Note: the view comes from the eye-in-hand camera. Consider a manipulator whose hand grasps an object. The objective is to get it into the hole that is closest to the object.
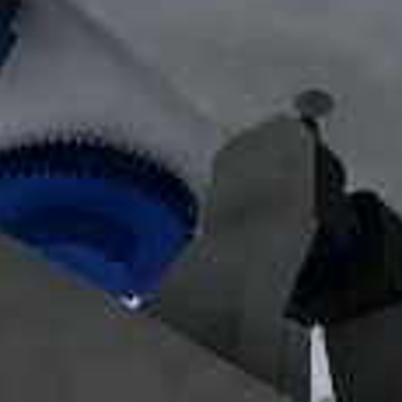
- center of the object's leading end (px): (297, 131)
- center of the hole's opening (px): (312, 104)
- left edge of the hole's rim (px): (292, 104)
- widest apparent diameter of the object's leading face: 41 px
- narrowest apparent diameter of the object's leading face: 30 px
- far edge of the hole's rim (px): (311, 118)
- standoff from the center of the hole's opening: 12 mm
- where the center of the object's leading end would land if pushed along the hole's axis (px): (300, 86)

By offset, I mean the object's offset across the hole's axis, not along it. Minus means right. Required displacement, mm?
-3 mm

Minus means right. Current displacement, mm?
3 mm

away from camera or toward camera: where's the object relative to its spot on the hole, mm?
toward camera, 6 mm

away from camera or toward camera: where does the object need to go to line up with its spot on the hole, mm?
away from camera, 6 mm

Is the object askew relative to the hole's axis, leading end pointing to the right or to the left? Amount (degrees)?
Hard to tell from this view: somewhere between 33° left and 4° left. A closer look or another angle would help.

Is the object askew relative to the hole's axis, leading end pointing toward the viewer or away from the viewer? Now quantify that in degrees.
Unclear from this view: somewhere between 16° toward and 13° away. I'd look again from closer, or from another side.
